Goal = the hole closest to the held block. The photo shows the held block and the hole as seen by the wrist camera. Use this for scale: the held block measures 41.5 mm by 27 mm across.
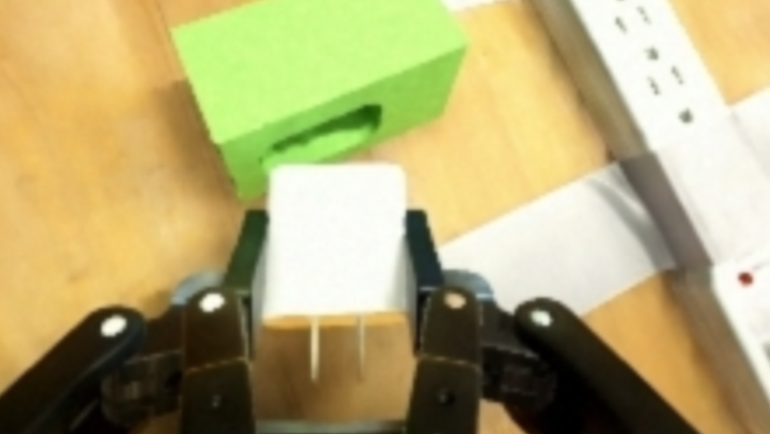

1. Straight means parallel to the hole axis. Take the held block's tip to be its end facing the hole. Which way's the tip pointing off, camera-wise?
Away from the camera.

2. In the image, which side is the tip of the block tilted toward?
Right

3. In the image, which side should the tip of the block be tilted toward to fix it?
Left

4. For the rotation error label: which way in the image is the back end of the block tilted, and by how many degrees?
Left, 24°
